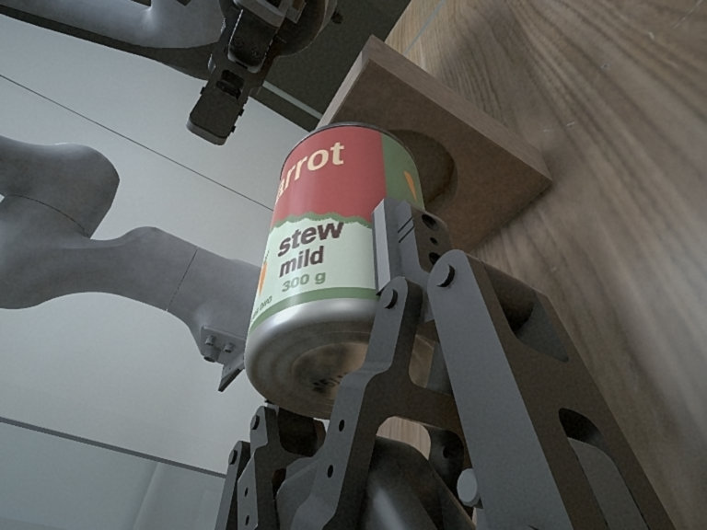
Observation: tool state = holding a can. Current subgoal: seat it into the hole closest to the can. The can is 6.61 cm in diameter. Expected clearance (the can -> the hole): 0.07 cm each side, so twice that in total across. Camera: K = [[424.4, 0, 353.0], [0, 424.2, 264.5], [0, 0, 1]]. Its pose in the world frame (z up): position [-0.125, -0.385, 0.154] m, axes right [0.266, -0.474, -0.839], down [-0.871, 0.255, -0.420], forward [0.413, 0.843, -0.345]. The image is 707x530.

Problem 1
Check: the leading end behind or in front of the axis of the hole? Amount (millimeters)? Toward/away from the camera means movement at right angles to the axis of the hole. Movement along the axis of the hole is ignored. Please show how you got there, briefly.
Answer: Leading end at (350, 186), hole at (396, 185)
Gap along the axis ≈ 31.8 mm
Pushed straight in, it lands at (354, 151)
Its miss has a component of 31.4 px toward the viewer
Scale that way ≈ 1.58 px/mm
Offset = 31.4 / 1.58 = 19.9 mm
Answer: In front, 19.9 mm
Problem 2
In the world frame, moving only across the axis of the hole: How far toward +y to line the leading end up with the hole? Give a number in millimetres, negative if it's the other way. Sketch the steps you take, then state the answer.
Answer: Move to the right ≈ 23.7 mm, along [0.20, -0.49, -0.85]
Move away from the viewer ≈ 19.9 mm, along [-0.32, 0.79, -0.53]
y: 23.7 × -0.49 + 19.9 × 0.79 = 4.1 mm
Answer: 4.1
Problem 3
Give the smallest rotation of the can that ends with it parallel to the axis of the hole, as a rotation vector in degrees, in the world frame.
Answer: [-1, 3, -2]
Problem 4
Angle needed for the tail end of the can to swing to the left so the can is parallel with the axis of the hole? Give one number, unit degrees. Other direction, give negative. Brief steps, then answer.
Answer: Leading end at (350, 186)
50 mm back along its center line: (349, 260)
If it were straight, that would be at (340, 260)
The difference has a component of 8.5 px to the right
At about 2.53 px/mm, that's 8.5 / 2.53 = 3.4 mm
Its tail end leans asin(3.4 / 50) = 4° that way, so its leading end points to the left
Answer: 4
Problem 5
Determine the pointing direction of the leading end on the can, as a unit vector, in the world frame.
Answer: [0.91, 0.41, 0.06]
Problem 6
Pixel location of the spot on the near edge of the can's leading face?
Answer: (350, 121)
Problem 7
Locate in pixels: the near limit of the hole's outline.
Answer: (401, 129)
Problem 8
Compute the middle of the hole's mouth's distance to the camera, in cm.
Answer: 24.4 cm
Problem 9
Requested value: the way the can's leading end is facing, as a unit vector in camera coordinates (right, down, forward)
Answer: [0.00, -0.71, 0.70]
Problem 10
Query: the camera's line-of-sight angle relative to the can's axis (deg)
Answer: 35°
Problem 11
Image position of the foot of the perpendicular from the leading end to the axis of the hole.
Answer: (396, 221)
